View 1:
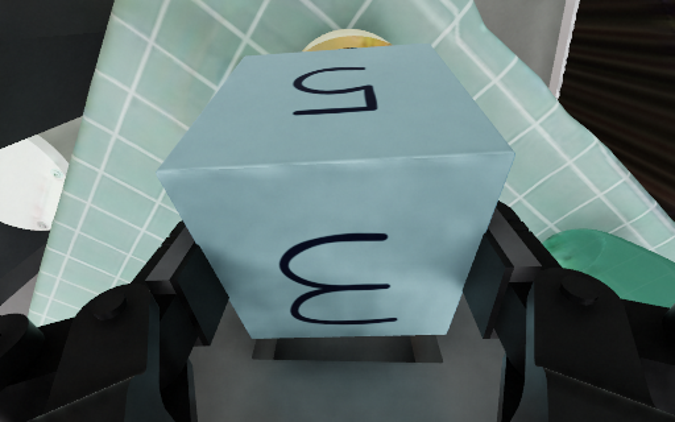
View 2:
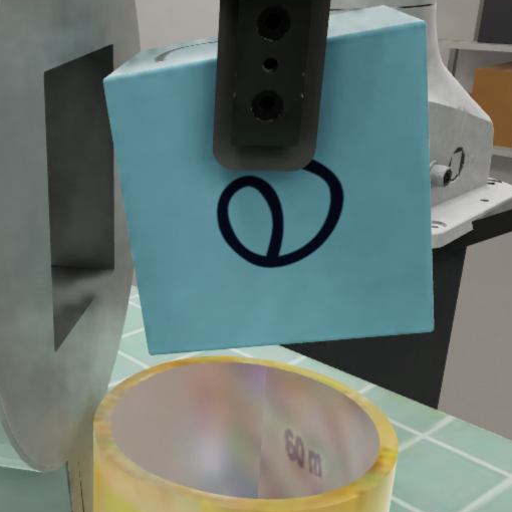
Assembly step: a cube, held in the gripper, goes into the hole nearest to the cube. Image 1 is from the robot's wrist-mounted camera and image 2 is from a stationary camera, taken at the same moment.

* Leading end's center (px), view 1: (346, 254)
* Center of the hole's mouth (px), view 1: (346, 283)
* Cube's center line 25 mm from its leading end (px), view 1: (342, 209)
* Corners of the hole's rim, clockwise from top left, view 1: (284, 232), (406, 234), (443, 363), (251, 359)
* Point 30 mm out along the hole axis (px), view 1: (348, 229)
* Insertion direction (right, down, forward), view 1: [-0.01, 0.83, 0.55]
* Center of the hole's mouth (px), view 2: (85, 189)
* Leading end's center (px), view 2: (143, 193)
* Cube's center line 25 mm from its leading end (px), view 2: (235, 180)
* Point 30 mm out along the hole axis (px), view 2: (191, 194)
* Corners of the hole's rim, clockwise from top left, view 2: (43, 72), (113, 43), (114, 270), (54, 353)
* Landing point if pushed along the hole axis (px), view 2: (86, 190)
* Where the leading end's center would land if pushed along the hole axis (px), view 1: (345, 282)
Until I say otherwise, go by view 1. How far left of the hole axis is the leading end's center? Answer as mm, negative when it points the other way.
0.5
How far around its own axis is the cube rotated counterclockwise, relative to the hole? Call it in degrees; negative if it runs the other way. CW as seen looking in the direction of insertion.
0
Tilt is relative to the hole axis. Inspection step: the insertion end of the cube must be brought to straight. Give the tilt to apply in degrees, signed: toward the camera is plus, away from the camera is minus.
10°
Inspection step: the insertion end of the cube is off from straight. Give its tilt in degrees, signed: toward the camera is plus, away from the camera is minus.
-10°
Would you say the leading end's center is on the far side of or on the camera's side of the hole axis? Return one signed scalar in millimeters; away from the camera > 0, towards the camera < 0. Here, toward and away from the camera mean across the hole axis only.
0.4
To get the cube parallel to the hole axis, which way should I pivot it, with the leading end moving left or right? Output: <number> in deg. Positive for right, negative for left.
-4
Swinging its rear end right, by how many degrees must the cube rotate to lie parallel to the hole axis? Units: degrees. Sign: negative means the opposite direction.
4
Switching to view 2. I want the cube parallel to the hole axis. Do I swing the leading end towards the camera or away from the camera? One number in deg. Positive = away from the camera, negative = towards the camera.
2
